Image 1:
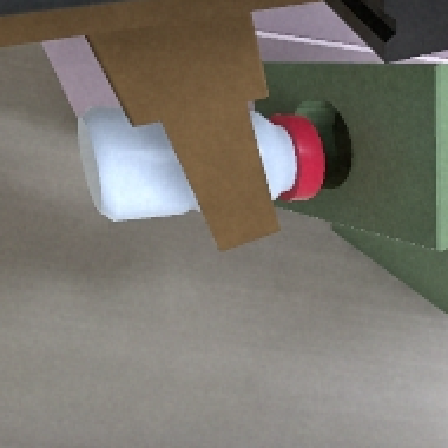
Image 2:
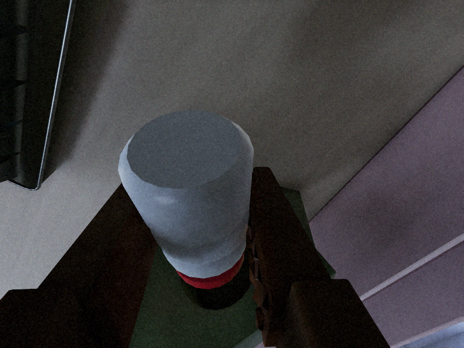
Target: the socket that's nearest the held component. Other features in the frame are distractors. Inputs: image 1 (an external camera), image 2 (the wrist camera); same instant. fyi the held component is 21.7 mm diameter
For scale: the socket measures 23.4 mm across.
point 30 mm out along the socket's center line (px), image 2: (179, 221)
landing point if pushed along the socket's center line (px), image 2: (213, 257)
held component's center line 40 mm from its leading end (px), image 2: (189, 160)
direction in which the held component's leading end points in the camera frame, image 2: [0.02, 0.64, 0.76]
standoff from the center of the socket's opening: 0.48 cm
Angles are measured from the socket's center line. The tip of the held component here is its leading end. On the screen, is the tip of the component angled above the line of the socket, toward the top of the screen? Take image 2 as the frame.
No
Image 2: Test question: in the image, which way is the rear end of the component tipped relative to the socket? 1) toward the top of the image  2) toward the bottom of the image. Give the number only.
1
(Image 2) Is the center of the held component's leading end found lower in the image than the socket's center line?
no
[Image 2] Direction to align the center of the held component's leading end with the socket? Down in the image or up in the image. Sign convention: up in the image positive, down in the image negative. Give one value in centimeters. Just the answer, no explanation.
-0.27
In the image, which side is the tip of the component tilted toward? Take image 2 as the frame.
Left
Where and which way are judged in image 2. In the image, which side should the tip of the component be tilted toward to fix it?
Right
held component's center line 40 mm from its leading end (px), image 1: (115, 164)
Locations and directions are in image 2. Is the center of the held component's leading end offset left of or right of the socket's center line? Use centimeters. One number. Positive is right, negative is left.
-0.10
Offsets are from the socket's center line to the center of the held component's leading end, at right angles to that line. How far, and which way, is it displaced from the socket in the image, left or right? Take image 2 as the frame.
1.0 mm left
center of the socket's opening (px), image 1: (320, 144)
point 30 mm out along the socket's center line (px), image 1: (207, 160)
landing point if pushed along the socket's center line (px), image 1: (320, 155)
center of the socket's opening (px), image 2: (216, 266)
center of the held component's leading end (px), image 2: (209, 252)
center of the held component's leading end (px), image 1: (305, 157)
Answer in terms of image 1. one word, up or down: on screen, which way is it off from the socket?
down
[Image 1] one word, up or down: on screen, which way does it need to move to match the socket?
up
